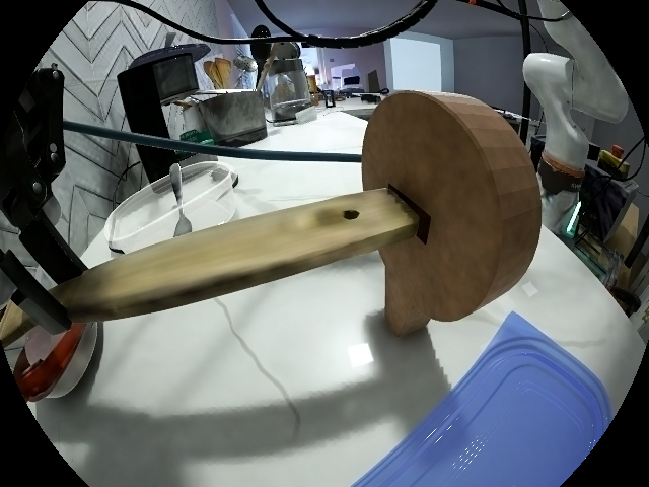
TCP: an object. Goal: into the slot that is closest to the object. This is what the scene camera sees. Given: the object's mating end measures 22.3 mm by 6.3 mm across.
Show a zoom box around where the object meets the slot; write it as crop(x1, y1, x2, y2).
crop(190, 80, 540, 430)
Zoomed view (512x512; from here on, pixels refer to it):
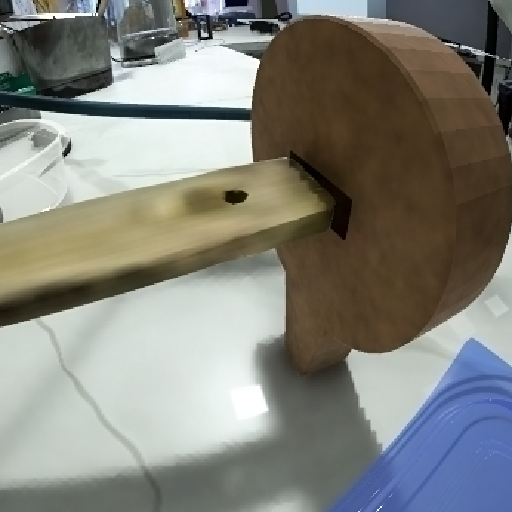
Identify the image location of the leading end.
[314, 189]
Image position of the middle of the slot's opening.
[315, 191]
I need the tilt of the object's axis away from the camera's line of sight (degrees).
61°
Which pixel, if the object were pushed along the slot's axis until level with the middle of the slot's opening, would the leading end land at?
[322, 187]
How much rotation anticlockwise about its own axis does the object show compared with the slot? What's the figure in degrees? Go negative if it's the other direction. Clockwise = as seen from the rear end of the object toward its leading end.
-5
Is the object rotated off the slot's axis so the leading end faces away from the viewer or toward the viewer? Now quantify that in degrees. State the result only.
toward, 1°
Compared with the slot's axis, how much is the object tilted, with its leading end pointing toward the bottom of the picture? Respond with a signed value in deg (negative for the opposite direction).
1
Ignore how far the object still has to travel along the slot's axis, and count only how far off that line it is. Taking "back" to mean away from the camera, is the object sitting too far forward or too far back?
too far forward
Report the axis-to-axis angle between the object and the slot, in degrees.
1°
